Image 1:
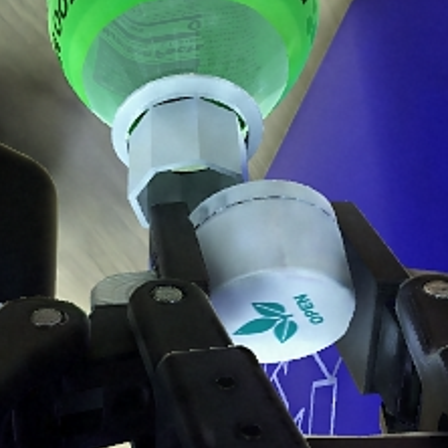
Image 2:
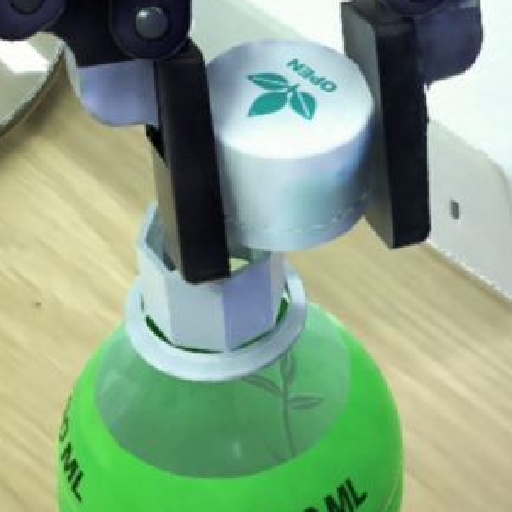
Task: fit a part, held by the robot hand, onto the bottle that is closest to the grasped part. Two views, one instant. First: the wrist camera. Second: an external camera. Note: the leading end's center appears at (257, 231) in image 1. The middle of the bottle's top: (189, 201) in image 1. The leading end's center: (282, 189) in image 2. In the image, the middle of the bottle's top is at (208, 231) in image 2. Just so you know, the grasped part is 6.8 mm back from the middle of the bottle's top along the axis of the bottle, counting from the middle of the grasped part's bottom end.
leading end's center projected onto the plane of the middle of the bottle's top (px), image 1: (254, 205)
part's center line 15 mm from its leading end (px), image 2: (282, 121)
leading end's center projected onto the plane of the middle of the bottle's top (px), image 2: (283, 218)
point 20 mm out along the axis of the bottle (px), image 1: (193, 284)

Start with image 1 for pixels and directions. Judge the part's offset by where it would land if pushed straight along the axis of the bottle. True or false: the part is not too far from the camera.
False

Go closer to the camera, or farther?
Closer.
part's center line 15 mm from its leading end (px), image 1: (269, 294)
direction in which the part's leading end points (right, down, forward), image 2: [-0.04, 0.72, 0.70]
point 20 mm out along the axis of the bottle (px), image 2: (200, 145)

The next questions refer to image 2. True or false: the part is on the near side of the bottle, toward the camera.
False
